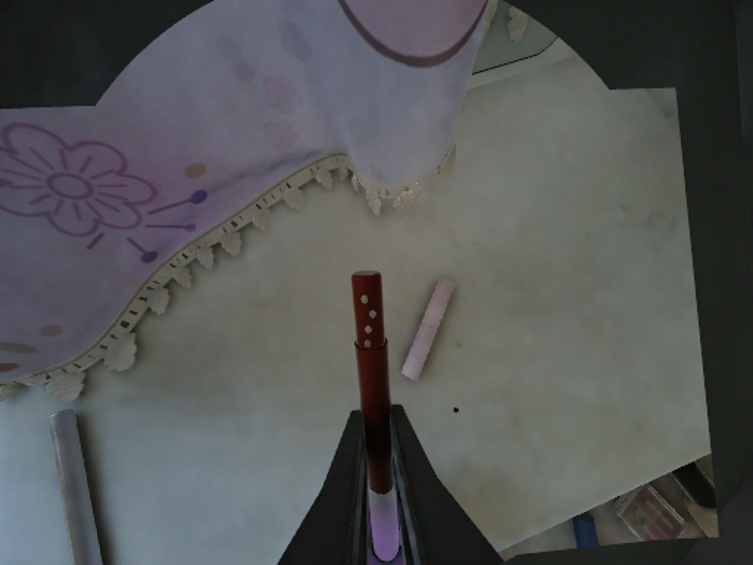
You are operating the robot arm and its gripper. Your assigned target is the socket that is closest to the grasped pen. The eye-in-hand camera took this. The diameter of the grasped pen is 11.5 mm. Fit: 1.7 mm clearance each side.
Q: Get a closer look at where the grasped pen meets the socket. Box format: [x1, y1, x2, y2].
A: [320, 415, 470, 565]
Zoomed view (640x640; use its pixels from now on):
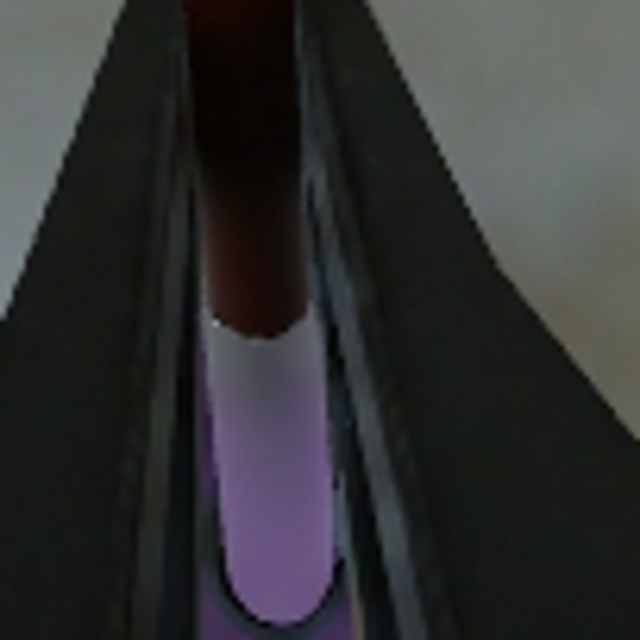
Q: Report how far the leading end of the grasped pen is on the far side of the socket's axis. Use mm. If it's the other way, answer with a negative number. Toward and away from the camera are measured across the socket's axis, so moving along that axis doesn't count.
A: -3
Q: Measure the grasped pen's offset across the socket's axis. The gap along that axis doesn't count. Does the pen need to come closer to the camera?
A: No.
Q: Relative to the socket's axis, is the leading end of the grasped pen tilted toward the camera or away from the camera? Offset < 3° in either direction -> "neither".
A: toward
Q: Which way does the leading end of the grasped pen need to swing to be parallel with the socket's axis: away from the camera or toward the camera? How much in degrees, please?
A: 4° away
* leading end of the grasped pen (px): [280, 554]
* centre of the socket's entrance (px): [278, 534]
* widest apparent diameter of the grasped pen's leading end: 140 px
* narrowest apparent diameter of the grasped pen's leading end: 107 px
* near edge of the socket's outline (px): [287, 628]
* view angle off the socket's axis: 23°
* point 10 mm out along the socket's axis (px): [273, 483]
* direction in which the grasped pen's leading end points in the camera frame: [0.06, 0.96, 0.28]
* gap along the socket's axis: 3 mm
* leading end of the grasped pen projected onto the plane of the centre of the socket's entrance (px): [282, 572]
